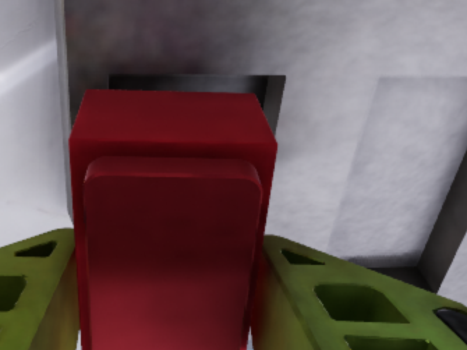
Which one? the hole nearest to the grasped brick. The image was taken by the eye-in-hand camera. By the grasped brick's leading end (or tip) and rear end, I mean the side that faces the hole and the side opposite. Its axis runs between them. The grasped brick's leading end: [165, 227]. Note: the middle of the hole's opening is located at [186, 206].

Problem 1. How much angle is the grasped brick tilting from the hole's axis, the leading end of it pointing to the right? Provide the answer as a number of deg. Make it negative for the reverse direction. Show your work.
Leading end at [165, 227]
20 mm back along its center line: [166, 300]
If it were straight, that would be at [174, 306]
The difference has a component of 7.1 px to the left
At about 5.6 px/mm, that's 7.1 / 5.6 = 1.3 mm
Its rear end leans asin(1.3 / 20) = 4° that way, so its leading end points to the right
Answer: 4
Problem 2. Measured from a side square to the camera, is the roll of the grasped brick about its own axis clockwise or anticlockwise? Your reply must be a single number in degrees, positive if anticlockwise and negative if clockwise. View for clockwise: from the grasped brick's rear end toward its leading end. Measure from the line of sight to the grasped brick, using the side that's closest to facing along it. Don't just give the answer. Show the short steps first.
Across its leading end, its midline runs from [91, 225] to [238, 228]
Square to the camera, that would run from [91, 228] to [239, 225]
So it's rolled about 3° clockwise
Answer: -3
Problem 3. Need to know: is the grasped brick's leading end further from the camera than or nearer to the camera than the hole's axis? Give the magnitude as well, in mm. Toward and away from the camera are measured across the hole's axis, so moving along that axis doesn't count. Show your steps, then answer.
Leading end at [165, 227], hole at [186, 206]
Gap along the axis ≈ 9.1 mm
Pushed straight in, it lands at [161, 199]
Its miss has a component of 10.4 px nearer to the camera
Scale that way ≈ 3.29 px/mm
Offset = 10.4 / 3.29 = 3.2 mm
Answer: Nearer, 3.2 mm
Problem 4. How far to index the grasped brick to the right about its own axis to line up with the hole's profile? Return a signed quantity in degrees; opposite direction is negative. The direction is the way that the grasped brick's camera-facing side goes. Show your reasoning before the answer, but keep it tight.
Across its leading end, its midline runs from [91, 225] to [238, 228]
Matched to the hole, that would run from [91, 224] to [238, 229]
So it's rolled about 1° to the left
Answer: 1
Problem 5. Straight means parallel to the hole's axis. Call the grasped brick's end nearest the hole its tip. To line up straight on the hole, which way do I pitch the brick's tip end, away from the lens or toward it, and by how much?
Toward the lens, 5°
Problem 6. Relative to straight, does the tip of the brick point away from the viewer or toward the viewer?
away
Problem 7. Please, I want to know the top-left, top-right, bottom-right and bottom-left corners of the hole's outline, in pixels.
[107, 73], [286, 74], [243, 301], [110, 305]
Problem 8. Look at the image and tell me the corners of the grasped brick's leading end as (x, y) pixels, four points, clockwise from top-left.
[85, 88], [255, 92], [225, 332], [95, 330]
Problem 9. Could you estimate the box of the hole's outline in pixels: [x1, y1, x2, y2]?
[107, 73, 286, 305]
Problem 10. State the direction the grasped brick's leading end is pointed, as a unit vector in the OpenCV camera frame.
[0.00, -0.43, 0.90]
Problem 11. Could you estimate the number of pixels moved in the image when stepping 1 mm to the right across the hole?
4.2
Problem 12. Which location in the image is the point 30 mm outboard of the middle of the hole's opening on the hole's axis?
[207, 317]
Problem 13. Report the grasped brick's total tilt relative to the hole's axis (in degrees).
6 degrees
